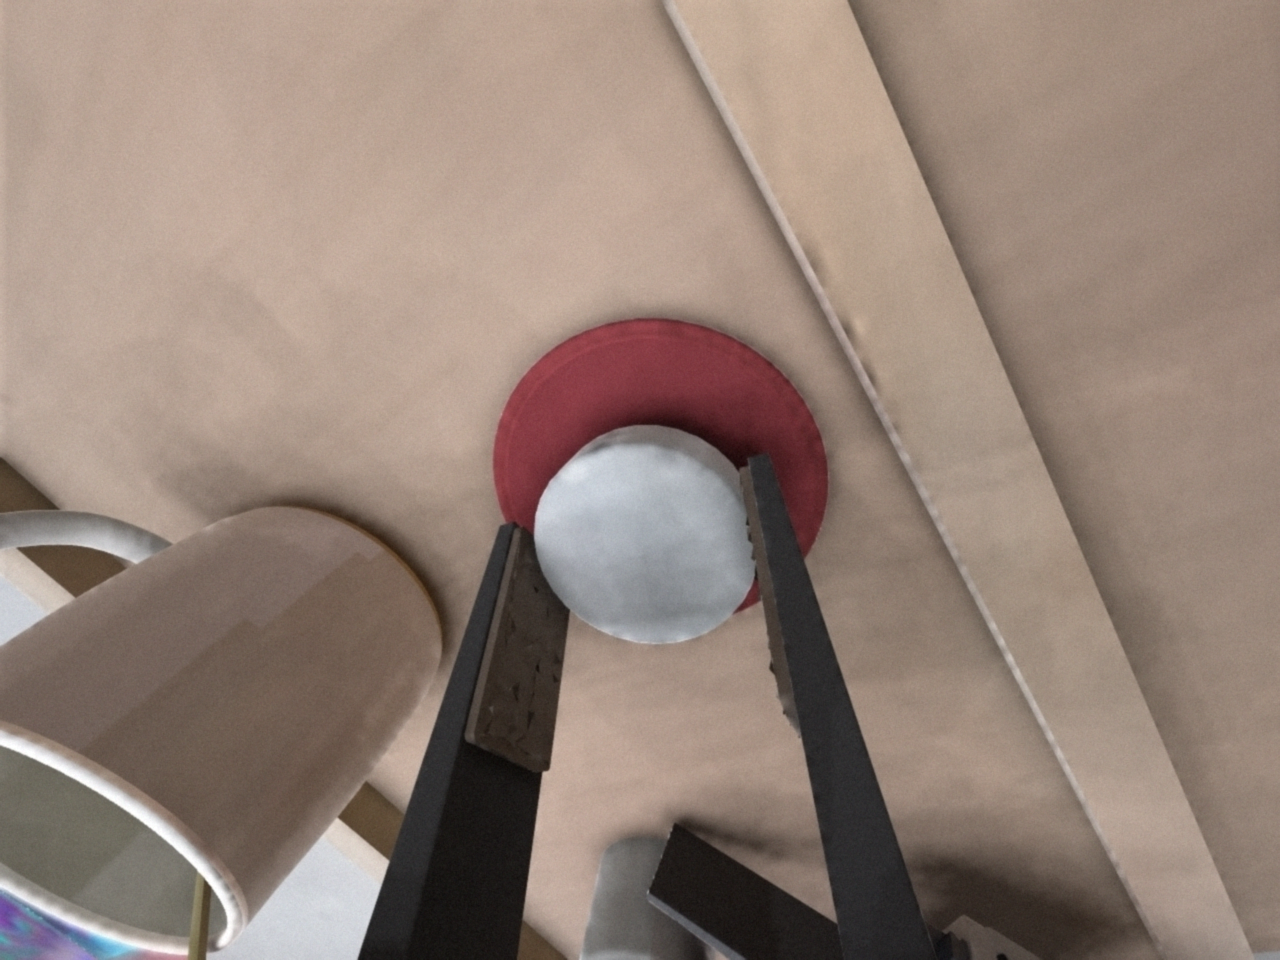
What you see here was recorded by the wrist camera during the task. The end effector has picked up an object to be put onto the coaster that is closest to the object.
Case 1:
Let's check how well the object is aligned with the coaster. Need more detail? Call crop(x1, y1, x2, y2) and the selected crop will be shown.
crop(360, 130, 1030, 800)
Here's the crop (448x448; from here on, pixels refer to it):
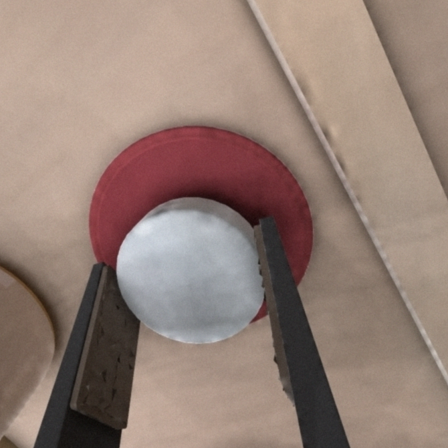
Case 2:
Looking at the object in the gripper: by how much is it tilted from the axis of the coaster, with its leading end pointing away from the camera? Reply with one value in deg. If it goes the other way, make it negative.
+3
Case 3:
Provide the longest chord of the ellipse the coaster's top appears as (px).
227
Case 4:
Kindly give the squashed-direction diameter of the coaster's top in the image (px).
202
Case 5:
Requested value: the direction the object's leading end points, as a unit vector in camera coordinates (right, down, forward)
[0.19, -0.36, 0.91]
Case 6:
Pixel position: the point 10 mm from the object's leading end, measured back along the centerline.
(190, 275)
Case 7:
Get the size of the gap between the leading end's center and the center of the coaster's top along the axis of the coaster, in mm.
11.3
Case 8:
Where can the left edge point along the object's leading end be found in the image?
(132, 241)
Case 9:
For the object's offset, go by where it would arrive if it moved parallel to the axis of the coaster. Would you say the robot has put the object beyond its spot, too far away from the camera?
Yes
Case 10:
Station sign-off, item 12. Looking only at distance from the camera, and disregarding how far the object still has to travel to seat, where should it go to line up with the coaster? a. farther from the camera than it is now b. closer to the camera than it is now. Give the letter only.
b
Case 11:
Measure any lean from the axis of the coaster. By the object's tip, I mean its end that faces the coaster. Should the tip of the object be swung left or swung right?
It should be swung left.
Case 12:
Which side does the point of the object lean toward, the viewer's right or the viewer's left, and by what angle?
The viewer's right, 2°
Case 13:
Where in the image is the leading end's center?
(195, 261)
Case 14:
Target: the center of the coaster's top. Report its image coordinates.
(194, 243)
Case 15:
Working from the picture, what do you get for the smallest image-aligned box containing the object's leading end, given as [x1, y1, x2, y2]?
[131, 196, 264, 318]
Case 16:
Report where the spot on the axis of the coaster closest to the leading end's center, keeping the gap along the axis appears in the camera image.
(190, 257)
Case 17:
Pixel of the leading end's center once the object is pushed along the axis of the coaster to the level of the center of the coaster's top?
(199, 247)
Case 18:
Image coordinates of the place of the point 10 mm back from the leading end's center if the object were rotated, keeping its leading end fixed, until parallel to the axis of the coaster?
(191, 276)
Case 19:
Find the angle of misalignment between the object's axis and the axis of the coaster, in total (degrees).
4
